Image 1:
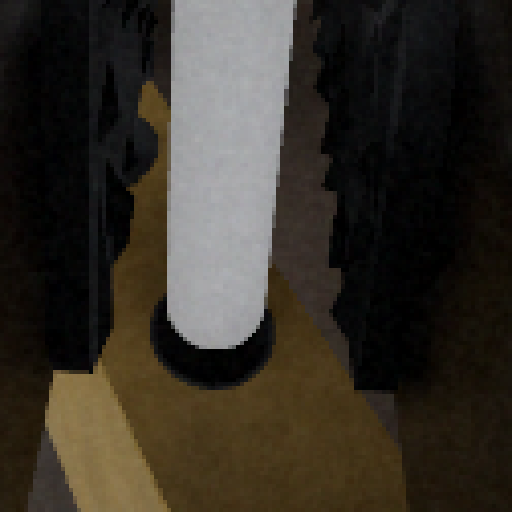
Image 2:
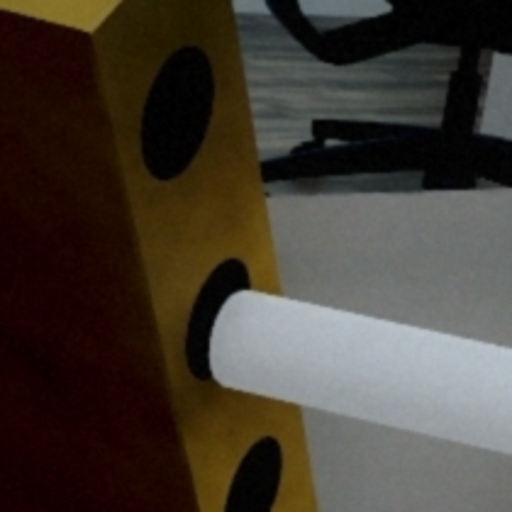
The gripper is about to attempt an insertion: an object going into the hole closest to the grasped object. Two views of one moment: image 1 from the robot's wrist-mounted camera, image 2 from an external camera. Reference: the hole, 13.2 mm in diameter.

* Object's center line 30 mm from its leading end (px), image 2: [468, 391]
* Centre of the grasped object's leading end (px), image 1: [215, 306]
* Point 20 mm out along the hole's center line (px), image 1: [220, 206]
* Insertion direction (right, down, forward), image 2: [-0.91, -0.26, 0.32]
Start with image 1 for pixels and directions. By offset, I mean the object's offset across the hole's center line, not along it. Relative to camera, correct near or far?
Near
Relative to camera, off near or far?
Far
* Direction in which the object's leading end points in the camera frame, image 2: [-0.92, -0.20, 0.34]
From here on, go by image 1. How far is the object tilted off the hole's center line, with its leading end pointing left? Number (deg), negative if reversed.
0
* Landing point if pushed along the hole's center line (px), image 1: [214, 316]
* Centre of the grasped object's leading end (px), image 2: [230, 336]
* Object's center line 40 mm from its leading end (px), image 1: [230, 55]
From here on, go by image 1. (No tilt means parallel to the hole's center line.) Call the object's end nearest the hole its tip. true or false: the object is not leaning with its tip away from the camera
false
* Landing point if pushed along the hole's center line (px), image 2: [216, 332]
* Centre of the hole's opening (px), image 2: [219, 319]
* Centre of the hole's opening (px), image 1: [212, 329]
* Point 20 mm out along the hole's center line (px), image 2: [373, 366]
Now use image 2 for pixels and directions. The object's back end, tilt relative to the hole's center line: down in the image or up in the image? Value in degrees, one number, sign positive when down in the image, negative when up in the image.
-4
